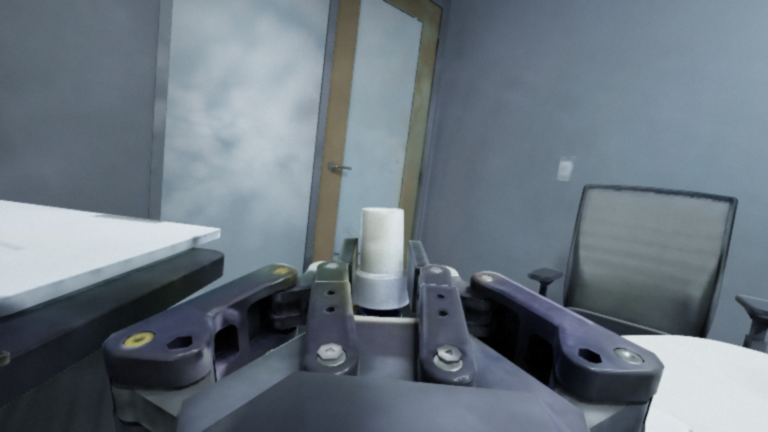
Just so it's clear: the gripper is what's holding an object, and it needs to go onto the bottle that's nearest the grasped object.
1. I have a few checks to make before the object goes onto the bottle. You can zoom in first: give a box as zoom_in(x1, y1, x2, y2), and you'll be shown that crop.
zoom_in(300, 160, 470, 330)
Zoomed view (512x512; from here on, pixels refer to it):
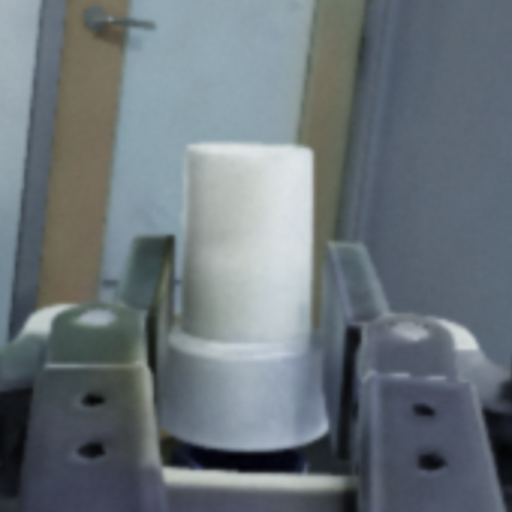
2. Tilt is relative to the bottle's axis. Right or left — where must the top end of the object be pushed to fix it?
It must be pushed to the right.
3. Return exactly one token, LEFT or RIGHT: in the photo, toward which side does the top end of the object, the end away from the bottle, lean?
LEFT
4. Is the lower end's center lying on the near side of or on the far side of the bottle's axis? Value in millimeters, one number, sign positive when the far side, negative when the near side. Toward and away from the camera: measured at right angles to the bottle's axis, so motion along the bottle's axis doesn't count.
4.2
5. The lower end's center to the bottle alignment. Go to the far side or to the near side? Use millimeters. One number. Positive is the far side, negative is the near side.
-4.2
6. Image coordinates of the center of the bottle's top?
[241, 453]
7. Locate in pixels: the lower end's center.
[244, 422]
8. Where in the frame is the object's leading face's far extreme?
[247, 396]
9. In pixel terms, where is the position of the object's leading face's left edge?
[159, 419]
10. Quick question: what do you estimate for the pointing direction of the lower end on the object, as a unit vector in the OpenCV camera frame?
[-0.02, 1.00, 0.07]
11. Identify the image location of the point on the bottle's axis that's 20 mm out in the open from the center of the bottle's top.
[256, 337]
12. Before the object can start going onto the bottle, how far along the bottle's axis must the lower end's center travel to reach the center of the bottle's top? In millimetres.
3.9 mm
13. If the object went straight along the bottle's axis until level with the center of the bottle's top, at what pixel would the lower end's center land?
[241, 444]
